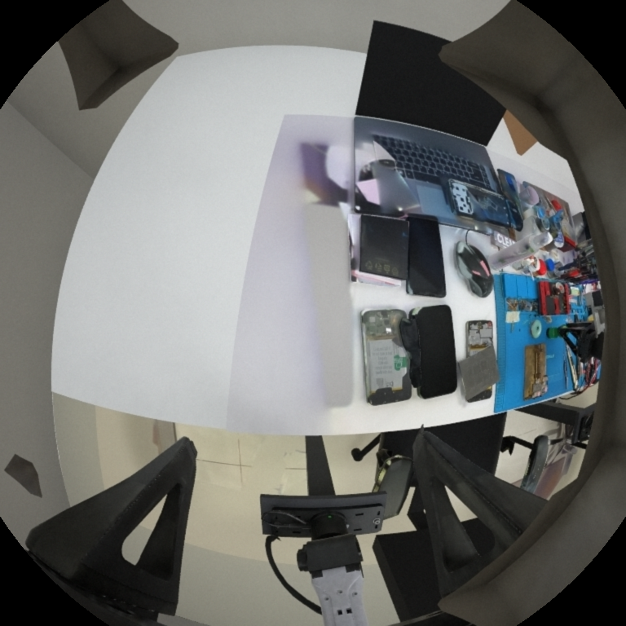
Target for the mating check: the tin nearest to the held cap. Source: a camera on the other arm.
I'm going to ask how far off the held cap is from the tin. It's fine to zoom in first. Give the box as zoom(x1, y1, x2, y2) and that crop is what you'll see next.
zoom(500, 280, 600, 380)
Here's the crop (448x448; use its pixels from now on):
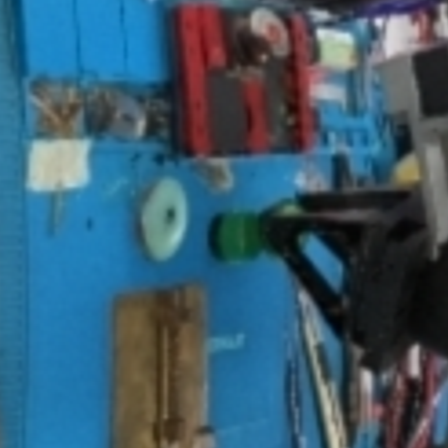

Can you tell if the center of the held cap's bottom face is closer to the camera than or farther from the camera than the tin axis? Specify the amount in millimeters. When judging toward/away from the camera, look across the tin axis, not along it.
Unclear from this view: probably between 4.0 mm farther and 21.0 mm farther. I'd look again from closer, or from another side.

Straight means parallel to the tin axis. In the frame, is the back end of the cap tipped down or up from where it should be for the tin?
up

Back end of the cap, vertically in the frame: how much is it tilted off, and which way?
16.0°, up

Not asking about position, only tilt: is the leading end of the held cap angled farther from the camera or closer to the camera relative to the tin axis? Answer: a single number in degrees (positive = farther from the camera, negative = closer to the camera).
4.6

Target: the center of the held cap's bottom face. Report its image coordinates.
(273, 234)

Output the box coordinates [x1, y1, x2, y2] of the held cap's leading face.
[257, 207, 289, 262]

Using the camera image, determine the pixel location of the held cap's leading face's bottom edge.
(279, 262)

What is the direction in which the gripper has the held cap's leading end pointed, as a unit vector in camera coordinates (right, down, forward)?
[0.04, 0.38, 0.92]

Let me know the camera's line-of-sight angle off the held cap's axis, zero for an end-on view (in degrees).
54.6°

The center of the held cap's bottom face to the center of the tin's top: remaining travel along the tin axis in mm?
Unclear from this far: about 0 to 38 mm. A closer look would settle it.

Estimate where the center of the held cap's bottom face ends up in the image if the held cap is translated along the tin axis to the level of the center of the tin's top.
(260, 235)
